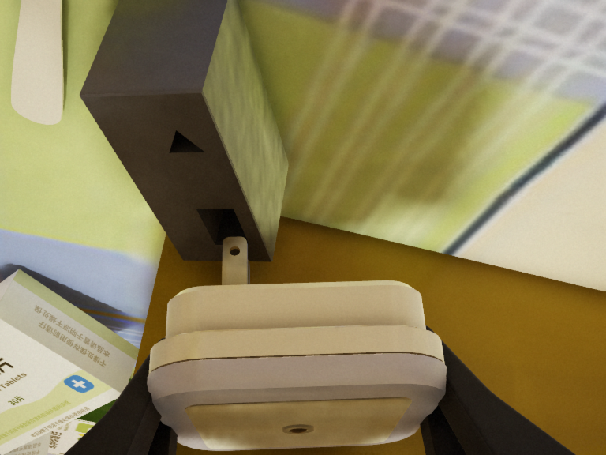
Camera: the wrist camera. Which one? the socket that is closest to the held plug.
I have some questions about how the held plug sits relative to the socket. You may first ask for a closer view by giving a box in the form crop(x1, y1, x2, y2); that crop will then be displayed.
crop(20, 115, 360, 455)
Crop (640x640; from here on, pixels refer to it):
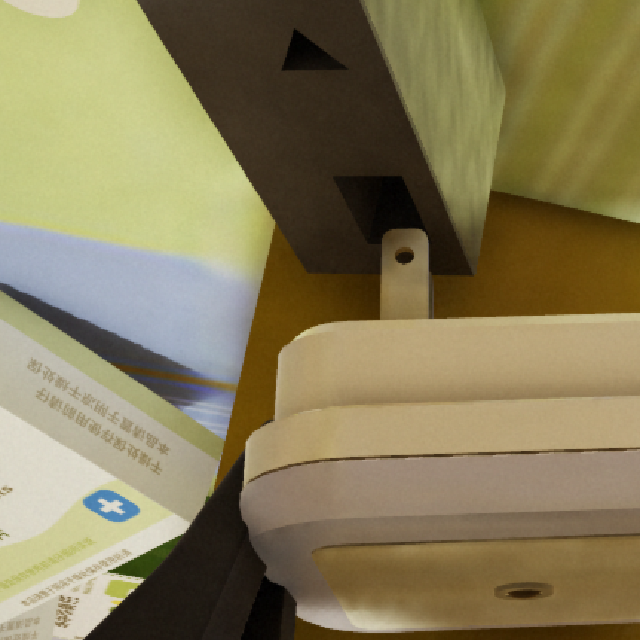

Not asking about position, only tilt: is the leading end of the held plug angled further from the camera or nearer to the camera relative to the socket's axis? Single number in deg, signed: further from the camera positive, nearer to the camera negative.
-2

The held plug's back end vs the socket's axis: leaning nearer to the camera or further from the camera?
Further

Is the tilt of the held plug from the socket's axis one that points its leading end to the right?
No

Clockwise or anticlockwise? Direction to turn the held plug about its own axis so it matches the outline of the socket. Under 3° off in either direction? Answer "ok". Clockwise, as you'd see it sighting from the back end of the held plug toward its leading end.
Anticlockwise

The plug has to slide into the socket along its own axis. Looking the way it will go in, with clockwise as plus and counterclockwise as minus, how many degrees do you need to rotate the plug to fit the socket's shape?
-11°

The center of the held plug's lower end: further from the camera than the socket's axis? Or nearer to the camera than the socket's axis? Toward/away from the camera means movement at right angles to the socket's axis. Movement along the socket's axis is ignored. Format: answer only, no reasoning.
Further

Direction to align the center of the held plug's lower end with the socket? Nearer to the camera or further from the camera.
Nearer

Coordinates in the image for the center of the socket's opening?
(384, 211)

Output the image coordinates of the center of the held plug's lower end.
(408, 251)

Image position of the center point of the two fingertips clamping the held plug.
(519, 440)

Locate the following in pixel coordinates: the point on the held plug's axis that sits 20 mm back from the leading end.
(407, 381)

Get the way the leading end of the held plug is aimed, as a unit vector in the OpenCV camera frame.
[-0.04, -0.88, 0.48]

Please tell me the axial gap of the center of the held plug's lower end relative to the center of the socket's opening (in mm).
4.2 mm

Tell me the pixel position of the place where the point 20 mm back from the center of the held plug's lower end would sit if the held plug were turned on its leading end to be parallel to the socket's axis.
(382, 376)

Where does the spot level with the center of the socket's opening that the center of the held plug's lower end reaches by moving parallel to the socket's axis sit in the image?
(413, 227)
